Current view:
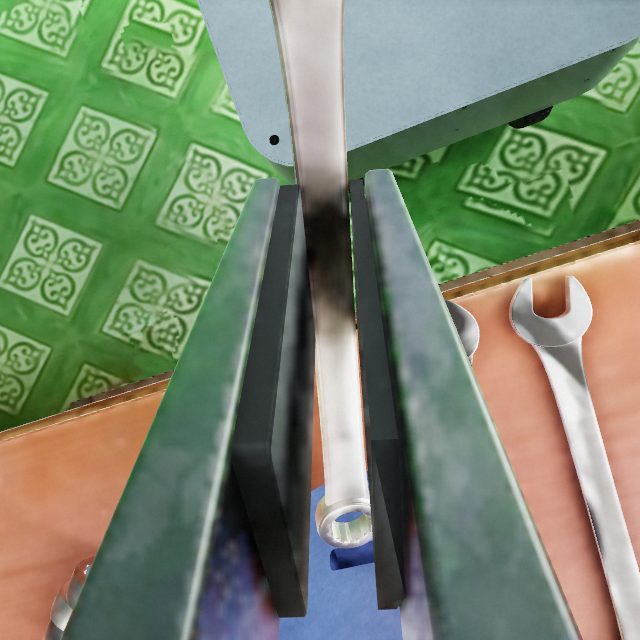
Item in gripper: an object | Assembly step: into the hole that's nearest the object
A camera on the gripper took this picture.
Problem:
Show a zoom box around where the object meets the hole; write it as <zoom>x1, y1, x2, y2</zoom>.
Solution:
<zoom>140, 260, 520, 640</zoom>
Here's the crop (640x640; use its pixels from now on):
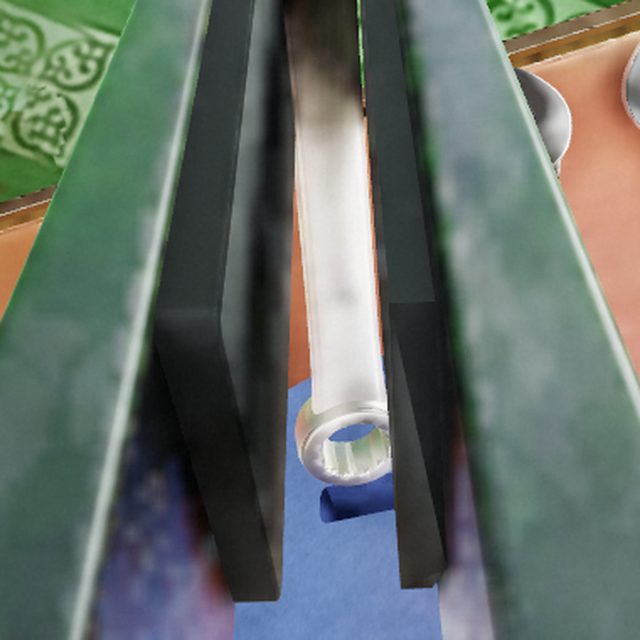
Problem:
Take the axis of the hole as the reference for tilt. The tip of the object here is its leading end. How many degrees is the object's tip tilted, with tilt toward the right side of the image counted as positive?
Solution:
-11°
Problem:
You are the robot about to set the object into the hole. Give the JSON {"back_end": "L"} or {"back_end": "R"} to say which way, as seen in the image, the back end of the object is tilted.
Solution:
{"back_end": "R"}
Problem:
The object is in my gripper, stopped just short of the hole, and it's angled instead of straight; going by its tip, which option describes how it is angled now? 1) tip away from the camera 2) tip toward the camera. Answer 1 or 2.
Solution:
1
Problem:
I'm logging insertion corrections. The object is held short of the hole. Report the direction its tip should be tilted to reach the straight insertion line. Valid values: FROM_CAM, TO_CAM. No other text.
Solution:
TO_CAM
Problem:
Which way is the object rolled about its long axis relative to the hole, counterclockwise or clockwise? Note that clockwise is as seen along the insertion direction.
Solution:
Counterclockwise
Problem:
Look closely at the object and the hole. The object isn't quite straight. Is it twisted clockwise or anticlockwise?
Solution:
anticlockwise
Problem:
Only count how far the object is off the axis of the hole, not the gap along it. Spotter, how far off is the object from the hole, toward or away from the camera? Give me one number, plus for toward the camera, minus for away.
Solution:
+3.9 mm
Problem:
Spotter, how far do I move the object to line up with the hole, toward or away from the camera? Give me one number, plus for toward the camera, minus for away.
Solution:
-3.9 mm
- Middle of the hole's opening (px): x=370, y=495
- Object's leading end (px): x=355, y=471
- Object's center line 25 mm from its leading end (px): x=343, y=335
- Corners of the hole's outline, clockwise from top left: x=320, y=488, x=420, y=466, x=425, y=502, x=319, y=524
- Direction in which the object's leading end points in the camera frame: [0.09, 0.88, 0.47]
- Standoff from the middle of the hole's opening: 9.3 mm
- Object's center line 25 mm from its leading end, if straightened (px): x=298, y=330
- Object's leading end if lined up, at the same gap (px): x=352, y=449
